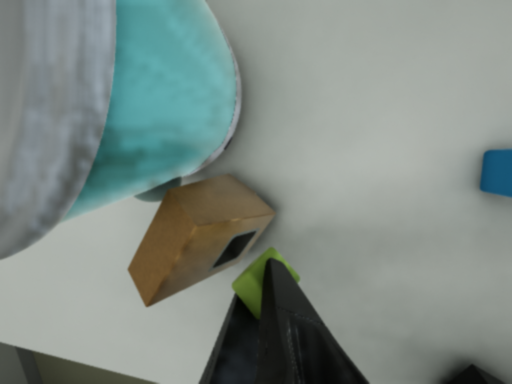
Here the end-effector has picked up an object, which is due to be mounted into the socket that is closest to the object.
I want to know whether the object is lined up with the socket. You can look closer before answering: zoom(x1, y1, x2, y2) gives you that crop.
zoom(180, 180, 290, 290)
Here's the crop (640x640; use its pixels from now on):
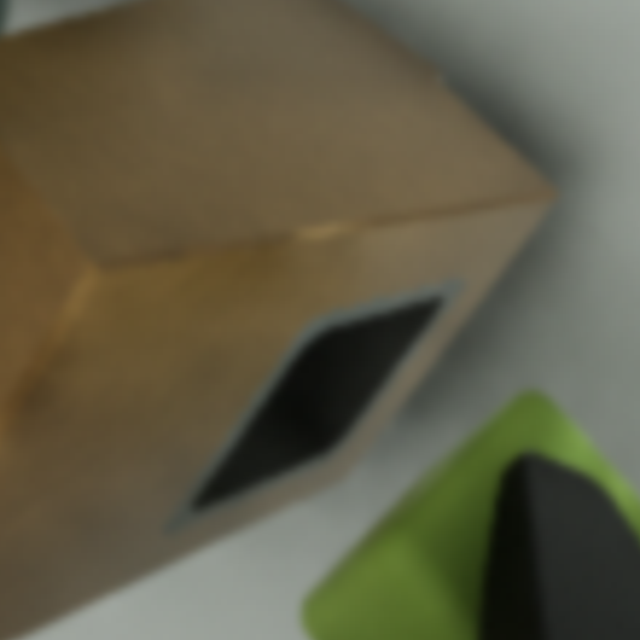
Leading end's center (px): (411, 493)
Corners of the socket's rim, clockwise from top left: (312, 332), (451, 293), (335, 450), (182, 518)
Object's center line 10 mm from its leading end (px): (476, 569)
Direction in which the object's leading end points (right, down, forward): [-0.67, -0.71, 0.20]
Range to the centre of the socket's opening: 13.3 cm
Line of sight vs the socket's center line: 73°
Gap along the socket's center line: 15 mm
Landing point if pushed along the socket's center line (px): (321, 386)
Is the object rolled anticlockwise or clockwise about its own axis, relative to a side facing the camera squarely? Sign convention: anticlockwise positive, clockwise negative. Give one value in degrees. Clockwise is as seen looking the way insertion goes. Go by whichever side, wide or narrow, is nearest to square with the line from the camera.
-31
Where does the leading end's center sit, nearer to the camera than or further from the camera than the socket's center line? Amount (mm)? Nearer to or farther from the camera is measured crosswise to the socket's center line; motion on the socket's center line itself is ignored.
Can't tell exactly from this view: probably between 9 mm nearer and 1 mm further. I'd look again from closer, or from another side.
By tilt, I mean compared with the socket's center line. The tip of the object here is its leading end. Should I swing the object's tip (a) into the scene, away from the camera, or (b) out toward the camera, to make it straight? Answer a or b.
a
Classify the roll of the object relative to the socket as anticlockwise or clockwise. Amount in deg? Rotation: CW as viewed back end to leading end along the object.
Anticlockwise, 23°
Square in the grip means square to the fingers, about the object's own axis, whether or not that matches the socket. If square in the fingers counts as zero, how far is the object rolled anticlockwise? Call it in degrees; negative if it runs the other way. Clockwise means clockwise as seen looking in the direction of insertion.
15
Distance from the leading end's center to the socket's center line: 4 mm
